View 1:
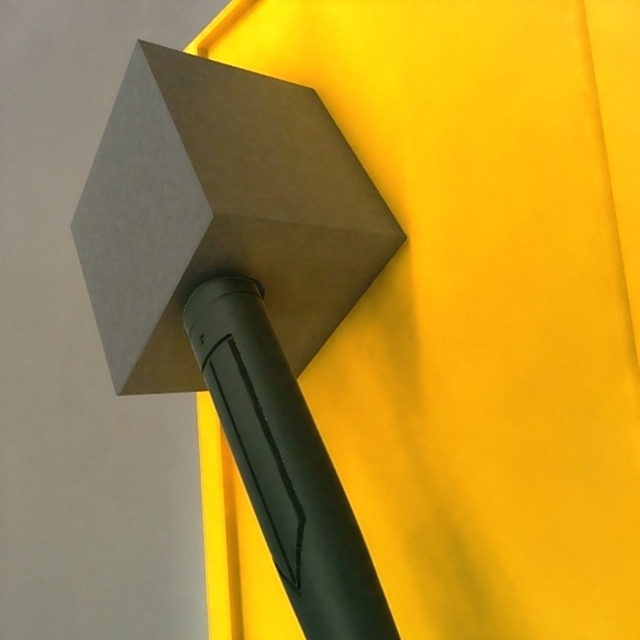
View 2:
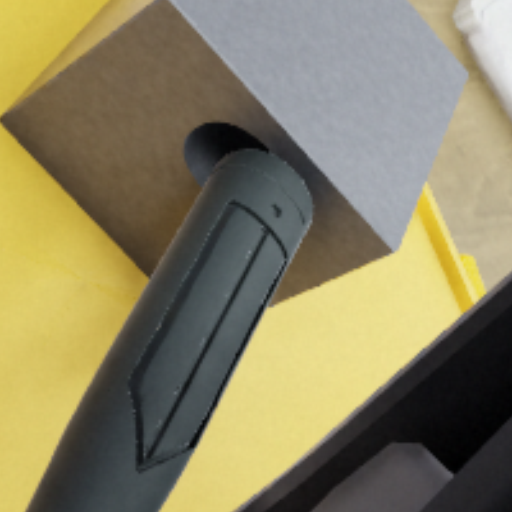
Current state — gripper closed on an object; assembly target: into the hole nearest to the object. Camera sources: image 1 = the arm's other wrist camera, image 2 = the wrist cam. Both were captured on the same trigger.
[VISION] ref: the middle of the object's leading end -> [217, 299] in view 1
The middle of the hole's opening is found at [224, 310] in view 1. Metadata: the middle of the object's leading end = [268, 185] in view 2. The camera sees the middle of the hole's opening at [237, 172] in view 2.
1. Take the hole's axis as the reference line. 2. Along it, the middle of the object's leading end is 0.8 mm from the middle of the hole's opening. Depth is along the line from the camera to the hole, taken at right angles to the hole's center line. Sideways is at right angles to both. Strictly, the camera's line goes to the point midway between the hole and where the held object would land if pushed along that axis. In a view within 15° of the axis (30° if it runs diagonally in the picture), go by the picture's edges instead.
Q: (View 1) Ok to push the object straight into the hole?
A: Not yet. Shift the object 5.8 mm away from the camera. Then slide it straight in.
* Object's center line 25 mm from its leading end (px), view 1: [256, 397]
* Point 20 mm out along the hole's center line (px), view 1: [254, 385]
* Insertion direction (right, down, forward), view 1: [-0.38, -0.77, 0.51]
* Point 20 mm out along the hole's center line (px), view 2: [191, 248]
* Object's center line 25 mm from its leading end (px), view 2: [213, 284]
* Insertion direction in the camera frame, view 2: [0.38, -0.55, 0.74]
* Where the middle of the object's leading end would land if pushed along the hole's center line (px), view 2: [269, 182]
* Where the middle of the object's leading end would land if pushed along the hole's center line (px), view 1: [216, 296]
